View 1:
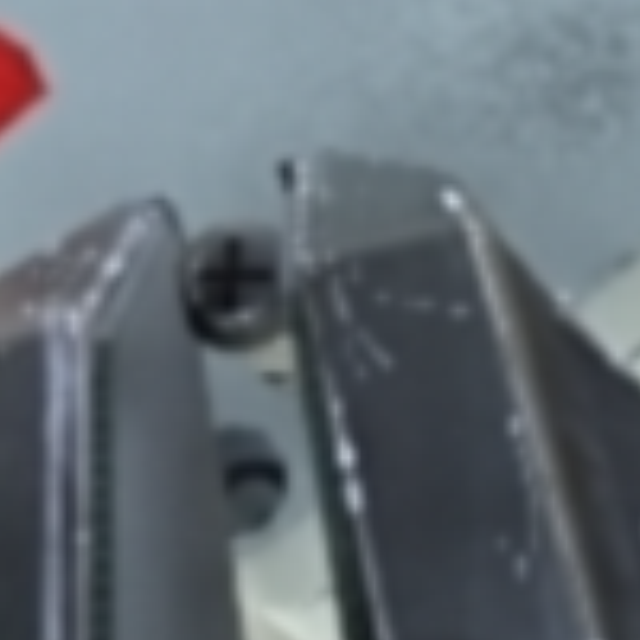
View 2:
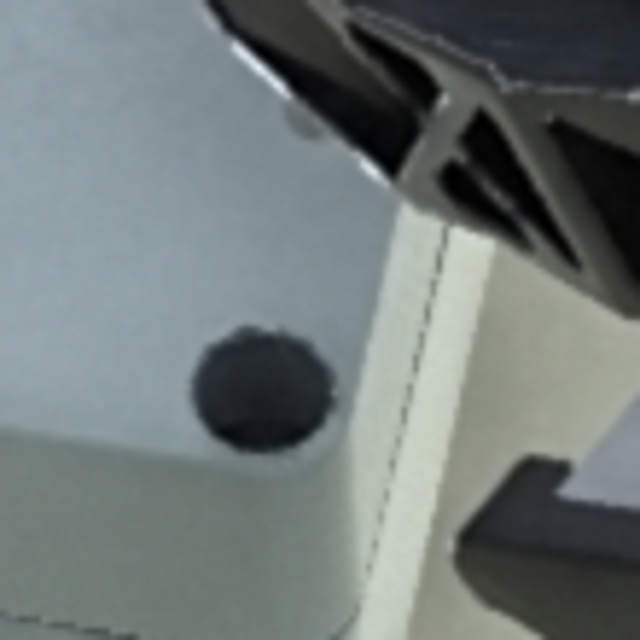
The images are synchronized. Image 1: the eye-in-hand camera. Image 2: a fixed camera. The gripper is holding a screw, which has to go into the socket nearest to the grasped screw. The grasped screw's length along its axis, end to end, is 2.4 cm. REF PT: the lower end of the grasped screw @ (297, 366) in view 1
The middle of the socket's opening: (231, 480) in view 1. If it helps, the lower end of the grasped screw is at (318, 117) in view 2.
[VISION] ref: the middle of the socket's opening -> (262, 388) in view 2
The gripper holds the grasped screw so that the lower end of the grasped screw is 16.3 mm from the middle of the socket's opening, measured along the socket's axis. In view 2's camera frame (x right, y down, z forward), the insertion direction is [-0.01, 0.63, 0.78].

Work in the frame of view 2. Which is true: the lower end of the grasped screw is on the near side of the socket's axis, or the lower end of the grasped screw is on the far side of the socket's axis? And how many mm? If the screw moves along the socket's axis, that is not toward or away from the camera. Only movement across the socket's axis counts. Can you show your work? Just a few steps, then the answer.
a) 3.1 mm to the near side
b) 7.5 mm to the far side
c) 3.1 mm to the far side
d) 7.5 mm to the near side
View 2: leading end at (318, 117), socket at (262, 388)
View 1: leading end at (297, 366), socket at (231, 480)
Let g be the gap along the axis, d the offset away from view 2's camera, and s the offset to the right in view 2
s ≈ 3.1 mm
In view 2 it looks 15.0 mm out along the axis: 0.54 g + 0.84 d - 0.01 s = 15.0
In view 1 it looks 7.9 mm across the axis (right is positive): 0.99 d + 0.16 s = 7.9
Solving: g = 16.2 mm, d = 7.5 mm
=> b

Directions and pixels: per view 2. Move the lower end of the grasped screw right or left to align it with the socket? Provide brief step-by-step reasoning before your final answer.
Leading end at (318, 117), socket at (262, 388)
Gap along the axis ≈ 16.3 mm
Pushed straight in, it lands at (317, 278)
Its miss has a component of 54.5 px right
Scale that way ≈ 17.45 px/mm
Offset = 54.5 / 17.45 = 3.1 mm
=> left
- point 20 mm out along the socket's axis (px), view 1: (172, 407)
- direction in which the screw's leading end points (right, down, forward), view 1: [0.25, 0.22, 0.94]
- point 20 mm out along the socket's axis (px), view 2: (261, 191)
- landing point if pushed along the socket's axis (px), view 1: (332, 430)

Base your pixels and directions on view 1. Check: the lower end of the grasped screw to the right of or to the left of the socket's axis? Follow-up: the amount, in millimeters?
right, 7.5 mm
